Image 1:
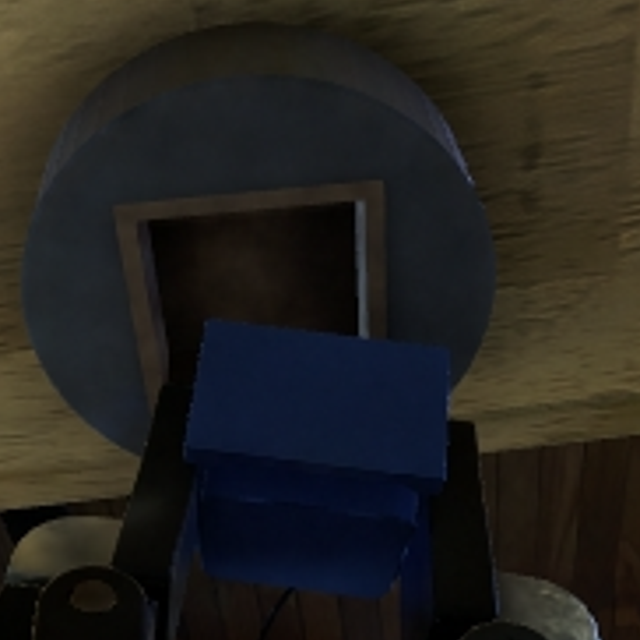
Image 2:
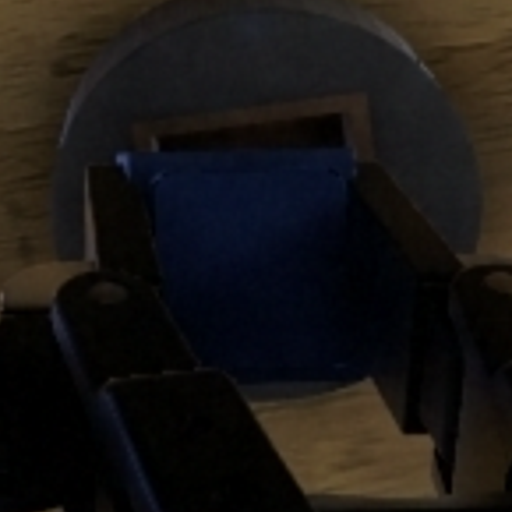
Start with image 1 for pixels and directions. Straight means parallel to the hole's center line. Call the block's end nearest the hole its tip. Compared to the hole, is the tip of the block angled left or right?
Right.
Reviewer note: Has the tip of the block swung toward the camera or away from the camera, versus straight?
The tip has swung 20° toward the camera.
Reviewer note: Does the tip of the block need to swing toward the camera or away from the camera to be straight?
The tip needs to swing 20° away from the camera.
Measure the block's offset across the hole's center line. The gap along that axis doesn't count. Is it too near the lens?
No
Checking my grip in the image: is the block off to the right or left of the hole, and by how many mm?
Right, 7.4 mm
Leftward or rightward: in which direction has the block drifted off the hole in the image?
Rightward
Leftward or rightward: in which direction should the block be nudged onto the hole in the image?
Leftward
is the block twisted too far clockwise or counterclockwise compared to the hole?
clockwise
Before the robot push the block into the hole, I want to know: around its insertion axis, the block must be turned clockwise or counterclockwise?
Counterclockwise
